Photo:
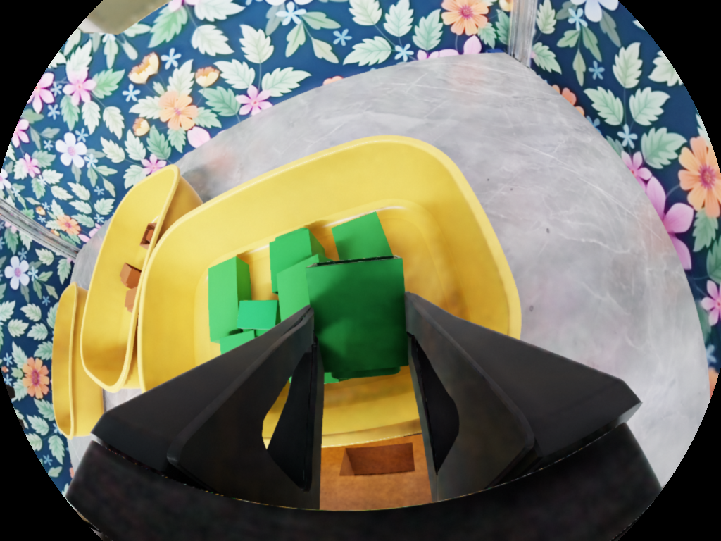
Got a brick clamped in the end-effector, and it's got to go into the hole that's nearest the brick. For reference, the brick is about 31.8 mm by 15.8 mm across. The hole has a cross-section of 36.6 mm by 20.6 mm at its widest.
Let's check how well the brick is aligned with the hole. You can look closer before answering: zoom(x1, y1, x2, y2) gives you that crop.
zoom(220, 181, 580, 541)
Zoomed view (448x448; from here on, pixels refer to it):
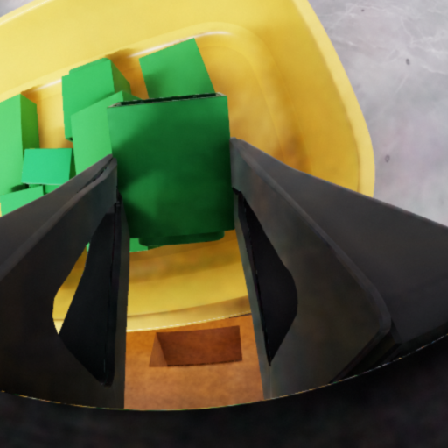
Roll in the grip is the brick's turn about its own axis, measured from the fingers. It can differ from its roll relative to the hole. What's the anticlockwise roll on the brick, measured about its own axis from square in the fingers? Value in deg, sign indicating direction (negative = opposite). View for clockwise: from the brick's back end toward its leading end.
0
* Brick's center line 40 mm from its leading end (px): (168, 109)
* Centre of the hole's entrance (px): (195, 347)
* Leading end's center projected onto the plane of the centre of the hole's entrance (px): (206, 350)
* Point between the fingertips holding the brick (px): (174, 166)
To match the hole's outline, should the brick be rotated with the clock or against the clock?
with
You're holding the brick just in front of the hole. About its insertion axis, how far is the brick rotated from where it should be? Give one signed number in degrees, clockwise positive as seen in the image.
-5°
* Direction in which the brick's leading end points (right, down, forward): [0.10, 0.99, 0.12]
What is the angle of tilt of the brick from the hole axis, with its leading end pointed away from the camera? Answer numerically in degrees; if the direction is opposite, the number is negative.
0
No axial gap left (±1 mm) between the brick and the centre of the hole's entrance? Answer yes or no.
No
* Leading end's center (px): (181, 236)
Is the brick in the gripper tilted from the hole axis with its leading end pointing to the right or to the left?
Left
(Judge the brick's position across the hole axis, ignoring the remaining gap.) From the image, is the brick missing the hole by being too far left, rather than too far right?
No
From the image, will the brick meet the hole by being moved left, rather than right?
Yes
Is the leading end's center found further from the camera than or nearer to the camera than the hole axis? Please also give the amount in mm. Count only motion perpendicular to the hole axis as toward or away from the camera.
Nearer, 3.2 mm
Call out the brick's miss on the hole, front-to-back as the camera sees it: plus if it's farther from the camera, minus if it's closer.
-3.2 mm
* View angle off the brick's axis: 61°
